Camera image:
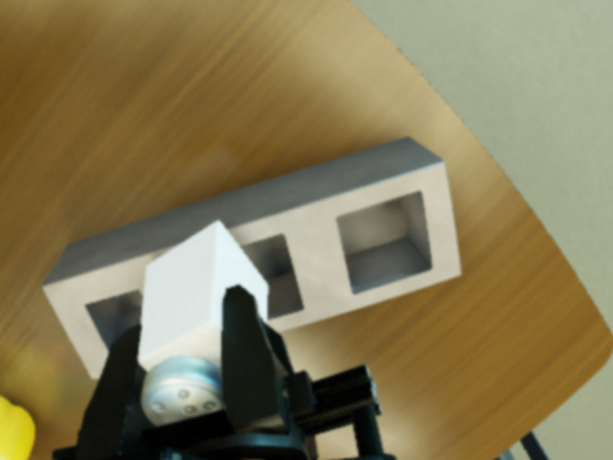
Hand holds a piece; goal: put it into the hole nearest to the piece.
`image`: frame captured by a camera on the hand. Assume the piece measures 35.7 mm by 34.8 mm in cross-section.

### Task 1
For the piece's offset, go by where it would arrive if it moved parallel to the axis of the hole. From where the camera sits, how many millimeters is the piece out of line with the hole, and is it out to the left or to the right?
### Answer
17.2 mm, to the left

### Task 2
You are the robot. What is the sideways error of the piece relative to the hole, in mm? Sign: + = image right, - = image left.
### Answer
-17.2 mm

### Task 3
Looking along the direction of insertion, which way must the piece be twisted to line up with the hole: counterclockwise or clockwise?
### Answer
clockwise

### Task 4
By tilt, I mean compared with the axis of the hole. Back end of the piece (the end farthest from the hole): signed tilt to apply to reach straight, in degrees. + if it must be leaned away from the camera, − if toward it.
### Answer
-5°

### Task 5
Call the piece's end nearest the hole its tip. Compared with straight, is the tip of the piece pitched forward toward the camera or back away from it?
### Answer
The tip is pitched forward toward the camera.

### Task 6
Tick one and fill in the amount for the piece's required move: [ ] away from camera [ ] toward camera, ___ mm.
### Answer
Away from camera, 6.4 mm

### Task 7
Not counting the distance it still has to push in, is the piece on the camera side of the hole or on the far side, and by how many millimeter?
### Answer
On the camera side, 6.4 mm.

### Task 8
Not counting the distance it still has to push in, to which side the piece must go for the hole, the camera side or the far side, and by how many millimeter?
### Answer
To the far side, 6.4 mm.
